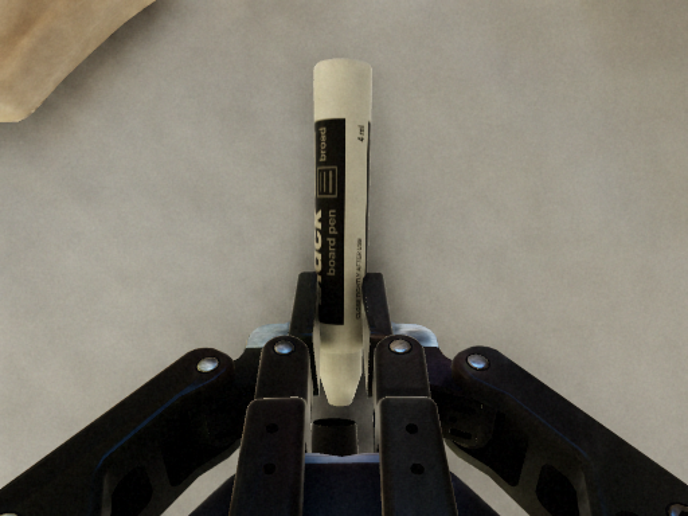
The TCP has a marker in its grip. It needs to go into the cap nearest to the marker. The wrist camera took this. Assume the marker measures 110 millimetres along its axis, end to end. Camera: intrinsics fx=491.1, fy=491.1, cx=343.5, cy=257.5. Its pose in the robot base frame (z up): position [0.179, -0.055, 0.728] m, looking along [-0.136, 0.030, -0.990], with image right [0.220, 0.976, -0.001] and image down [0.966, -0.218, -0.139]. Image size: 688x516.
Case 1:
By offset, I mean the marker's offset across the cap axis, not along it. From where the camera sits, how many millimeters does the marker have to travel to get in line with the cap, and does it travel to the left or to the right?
2 mm, to the left
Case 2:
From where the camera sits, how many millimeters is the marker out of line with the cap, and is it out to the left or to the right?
2 mm, to the right
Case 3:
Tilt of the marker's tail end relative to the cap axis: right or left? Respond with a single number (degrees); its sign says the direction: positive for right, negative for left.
0
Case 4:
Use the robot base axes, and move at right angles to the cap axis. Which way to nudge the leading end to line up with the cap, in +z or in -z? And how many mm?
Unclear from this view: somewhere between 5 mm -z and 5 mm +z. I'd look again from closer, or from another side.
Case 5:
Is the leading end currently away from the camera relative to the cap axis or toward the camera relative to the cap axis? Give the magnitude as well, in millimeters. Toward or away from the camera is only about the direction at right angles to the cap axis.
Can't tell exactly from this view: somewhere between 2 mm toward and 9 mm away. I'd look again from closer, or from another side.
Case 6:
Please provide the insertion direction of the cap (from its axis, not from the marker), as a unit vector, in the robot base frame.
[0.97, -0.23, 0.00]
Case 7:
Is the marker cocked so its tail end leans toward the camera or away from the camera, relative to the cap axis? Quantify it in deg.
14° toward
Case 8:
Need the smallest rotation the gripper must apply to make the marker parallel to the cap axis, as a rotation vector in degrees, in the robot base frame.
[-3, -14, 0]
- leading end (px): (340, 401)
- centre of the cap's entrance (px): (334, 423)
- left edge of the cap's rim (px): (312, 423)
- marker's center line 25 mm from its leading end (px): (340, 329)
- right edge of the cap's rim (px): (355, 423)
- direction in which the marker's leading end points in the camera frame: [-0.01, 0.99, 0.10]
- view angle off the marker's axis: 68°
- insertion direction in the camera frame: [-0.01, 0.99, -0.14]
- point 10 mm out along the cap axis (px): (334, 392)
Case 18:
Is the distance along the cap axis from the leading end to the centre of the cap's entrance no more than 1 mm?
no
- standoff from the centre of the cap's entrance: 7 mm
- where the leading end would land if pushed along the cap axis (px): (339, 422)
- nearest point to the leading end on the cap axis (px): (334, 402)
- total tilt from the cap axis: 14°
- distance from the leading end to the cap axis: 3 mm
